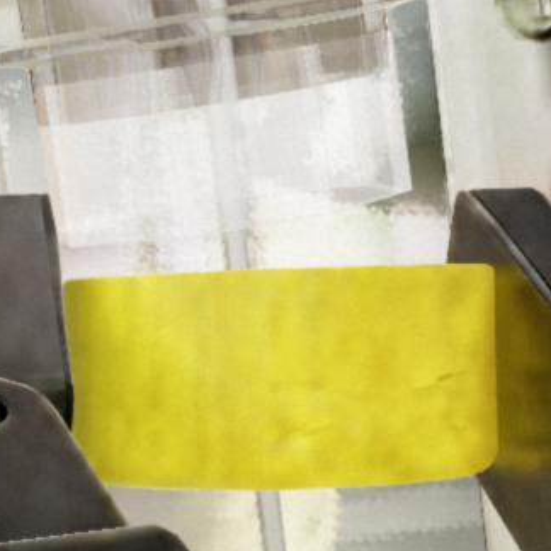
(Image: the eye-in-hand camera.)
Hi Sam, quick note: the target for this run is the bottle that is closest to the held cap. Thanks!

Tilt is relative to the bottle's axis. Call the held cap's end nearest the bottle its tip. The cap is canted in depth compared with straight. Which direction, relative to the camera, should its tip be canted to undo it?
Toward the camera
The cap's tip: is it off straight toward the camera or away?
Away, by 8°.
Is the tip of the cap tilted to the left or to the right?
The tip is tilted to the right.
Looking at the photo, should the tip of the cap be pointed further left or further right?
It should be pointed further left.
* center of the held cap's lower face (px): x=274, y=272
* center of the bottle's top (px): x=229, y=215
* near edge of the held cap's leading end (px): x=279, y=268
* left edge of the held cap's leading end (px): x=61, y=280
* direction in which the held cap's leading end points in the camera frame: [-0.03, -1.00, -0.02]
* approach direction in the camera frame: [-0.15, -0.98, -0.14]
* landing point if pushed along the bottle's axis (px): x=266, y=210
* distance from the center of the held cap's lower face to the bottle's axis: 3.0 mm
